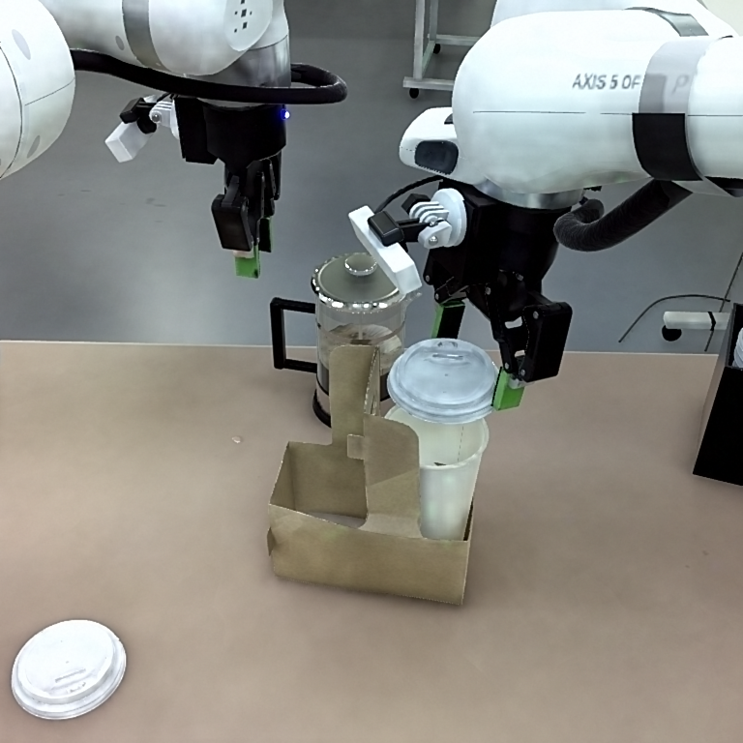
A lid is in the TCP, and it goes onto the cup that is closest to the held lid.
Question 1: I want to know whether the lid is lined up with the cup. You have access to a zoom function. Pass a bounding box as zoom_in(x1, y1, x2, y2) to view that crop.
zoom_in(320, 320, 540, 540)
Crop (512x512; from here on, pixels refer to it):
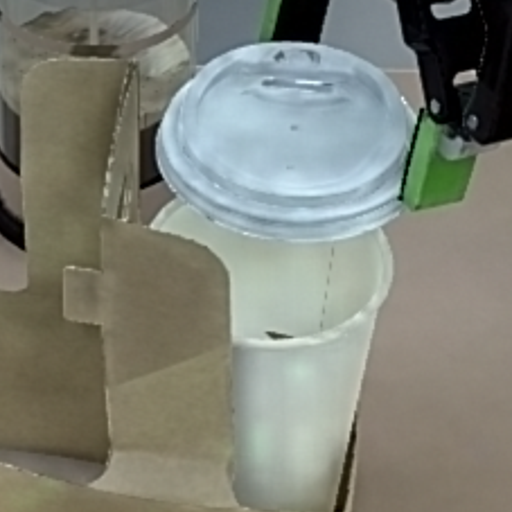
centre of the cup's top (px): (266, 254)
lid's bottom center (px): (291, 151)
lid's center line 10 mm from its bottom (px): (293, 128)
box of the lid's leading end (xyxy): [156, 67, 427, 242]
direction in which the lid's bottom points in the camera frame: [-0.02, 0.77, 0.64]
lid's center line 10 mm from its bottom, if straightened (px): (293, 128)
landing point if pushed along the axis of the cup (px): (284, 247)
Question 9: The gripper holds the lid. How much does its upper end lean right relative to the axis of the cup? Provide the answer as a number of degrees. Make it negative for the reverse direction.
+1
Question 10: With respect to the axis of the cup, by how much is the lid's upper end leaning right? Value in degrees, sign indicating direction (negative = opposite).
+1
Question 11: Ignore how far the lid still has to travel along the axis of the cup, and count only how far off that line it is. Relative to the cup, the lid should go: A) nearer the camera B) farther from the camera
A
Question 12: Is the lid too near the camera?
No
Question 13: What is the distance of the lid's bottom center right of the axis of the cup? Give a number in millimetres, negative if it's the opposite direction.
+6.3
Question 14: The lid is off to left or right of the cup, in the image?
Right
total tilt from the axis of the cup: 1 degree
